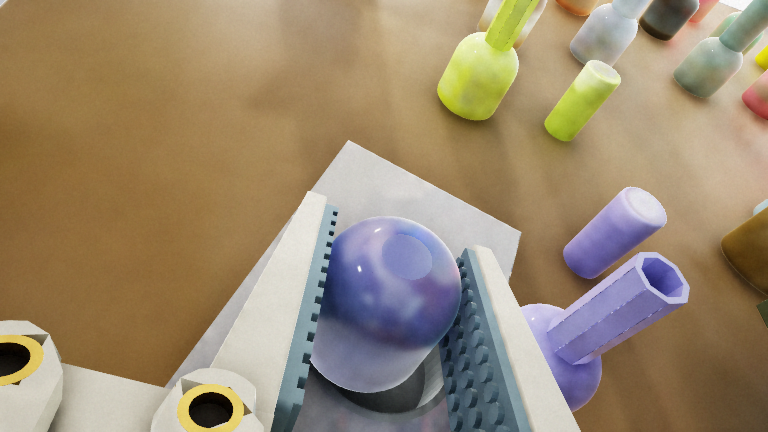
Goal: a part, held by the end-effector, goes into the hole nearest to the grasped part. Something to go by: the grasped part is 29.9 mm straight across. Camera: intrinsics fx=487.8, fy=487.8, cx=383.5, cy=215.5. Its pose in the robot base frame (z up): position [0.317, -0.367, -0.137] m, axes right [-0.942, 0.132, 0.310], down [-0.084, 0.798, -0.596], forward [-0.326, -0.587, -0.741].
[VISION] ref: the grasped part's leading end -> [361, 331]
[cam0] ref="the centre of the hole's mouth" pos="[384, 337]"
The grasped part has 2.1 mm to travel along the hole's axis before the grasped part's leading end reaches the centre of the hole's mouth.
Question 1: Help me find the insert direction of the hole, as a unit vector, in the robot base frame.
[0.00, 0.00, -1.00]
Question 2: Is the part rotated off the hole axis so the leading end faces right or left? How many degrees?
right, 1°
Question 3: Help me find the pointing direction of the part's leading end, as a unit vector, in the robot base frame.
[-0.01, 0.01, -1.00]
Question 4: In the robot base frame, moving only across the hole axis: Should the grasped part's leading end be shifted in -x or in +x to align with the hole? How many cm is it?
-x, 0.63 cm
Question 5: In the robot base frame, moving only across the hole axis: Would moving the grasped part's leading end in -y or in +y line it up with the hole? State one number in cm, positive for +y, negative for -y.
0.05
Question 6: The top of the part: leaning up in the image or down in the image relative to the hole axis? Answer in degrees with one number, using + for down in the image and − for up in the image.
-1
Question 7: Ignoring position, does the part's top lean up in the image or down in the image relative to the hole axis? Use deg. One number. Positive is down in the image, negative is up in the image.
-1
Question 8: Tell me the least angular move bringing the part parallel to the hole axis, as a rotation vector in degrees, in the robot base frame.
[-1, -1, 0]
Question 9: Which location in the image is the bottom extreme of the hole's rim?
[384, 413]
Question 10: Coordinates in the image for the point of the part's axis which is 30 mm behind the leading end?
[403, 263]
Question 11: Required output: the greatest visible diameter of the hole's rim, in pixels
149 px
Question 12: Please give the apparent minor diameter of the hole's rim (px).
129 px
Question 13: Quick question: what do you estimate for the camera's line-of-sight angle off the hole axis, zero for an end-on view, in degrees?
30°
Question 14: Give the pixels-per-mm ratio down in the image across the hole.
3.9
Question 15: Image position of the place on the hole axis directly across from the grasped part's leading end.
[386, 333]
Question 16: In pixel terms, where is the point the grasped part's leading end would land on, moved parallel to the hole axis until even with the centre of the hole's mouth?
[359, 335]
